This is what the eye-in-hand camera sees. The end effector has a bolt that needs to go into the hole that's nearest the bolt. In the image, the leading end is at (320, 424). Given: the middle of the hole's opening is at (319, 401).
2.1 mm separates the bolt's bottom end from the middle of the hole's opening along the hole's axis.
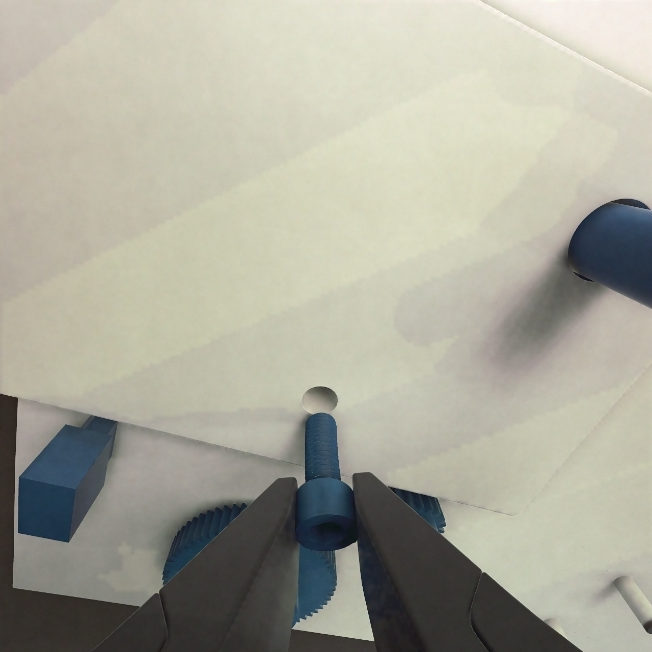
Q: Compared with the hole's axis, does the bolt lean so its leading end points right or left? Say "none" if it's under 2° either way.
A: none
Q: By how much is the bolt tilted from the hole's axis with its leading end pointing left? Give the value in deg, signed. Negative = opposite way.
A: 0
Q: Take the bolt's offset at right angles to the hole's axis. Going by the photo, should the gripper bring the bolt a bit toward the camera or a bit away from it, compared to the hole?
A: A bit toward the camera, 5.5 mm.
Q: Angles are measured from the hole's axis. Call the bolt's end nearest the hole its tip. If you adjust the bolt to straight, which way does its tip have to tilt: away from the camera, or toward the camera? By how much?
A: Away from the camera, 4 degrees
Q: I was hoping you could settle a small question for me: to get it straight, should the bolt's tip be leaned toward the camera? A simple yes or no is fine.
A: No
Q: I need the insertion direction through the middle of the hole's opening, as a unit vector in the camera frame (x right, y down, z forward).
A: [-0.04, -0.45, 0.89]
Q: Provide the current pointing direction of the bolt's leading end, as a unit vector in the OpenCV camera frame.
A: [-0.05, -0.51, 0.86]
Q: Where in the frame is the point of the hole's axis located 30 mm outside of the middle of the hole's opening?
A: (324, 507)
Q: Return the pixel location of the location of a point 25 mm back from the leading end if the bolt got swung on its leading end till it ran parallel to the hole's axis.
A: (324, 513)
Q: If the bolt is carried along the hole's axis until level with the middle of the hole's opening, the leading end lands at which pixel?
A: (320, 418)
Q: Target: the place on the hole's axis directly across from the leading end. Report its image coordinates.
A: (320, 406)
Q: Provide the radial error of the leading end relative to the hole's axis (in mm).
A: 5.5 mm
